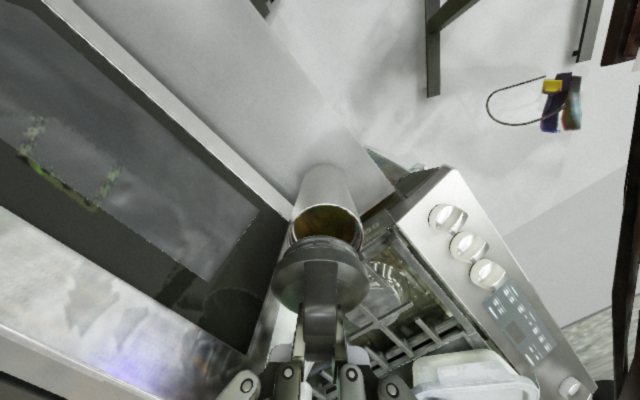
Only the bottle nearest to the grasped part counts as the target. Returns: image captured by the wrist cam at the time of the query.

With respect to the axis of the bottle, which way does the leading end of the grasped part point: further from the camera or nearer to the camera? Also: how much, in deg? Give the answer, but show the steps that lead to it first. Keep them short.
If it were straight, the grasped part would be seen about 37° from end-on
It's seen about 53° from end-on
Its tail end leans 53 - 37 = 16° further from the camera, so its leading end points nearer to the camera
Answer: 16 deg nearer
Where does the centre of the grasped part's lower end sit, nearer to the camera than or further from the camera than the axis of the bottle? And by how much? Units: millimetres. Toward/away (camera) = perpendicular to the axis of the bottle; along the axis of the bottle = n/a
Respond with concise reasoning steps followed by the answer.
Leading end at (320,258), bottle at (325,239)
Gap along the axis ≈ 19.5 mm
Pushed straight in, it lands at (320,246)
Its miss has a component of 6.9 px further from the camera
Scale that way ≈ 0.89 px/mm
Offset = 6.9 / 0.89 = 7.8 mm
Answer: 7.8 mm further
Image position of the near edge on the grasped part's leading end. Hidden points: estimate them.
(319,234)
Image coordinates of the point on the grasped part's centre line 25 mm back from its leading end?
(320,285)
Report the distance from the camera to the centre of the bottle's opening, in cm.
19.6 cm
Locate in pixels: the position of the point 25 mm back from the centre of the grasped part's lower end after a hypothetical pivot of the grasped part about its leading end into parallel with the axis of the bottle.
(320,279)
